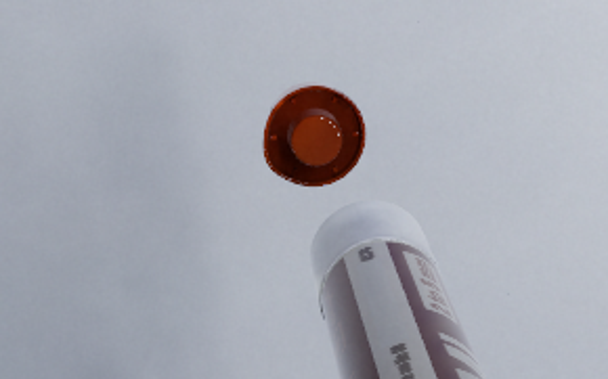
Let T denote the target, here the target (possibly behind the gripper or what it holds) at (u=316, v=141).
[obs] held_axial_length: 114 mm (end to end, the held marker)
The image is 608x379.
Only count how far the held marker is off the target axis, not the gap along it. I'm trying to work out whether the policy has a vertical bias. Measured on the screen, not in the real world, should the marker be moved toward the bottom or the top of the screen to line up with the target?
Top

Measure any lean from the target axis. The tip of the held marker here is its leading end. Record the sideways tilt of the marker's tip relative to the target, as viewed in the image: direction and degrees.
Left, 2°

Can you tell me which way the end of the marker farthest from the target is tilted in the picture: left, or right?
Right

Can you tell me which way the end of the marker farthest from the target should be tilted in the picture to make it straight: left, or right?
Left

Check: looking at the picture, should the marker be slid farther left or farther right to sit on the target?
Farther left

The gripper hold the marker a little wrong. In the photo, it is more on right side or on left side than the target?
Right side

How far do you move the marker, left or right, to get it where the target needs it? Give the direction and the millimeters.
5.6 mm left

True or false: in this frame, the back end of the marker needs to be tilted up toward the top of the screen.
True
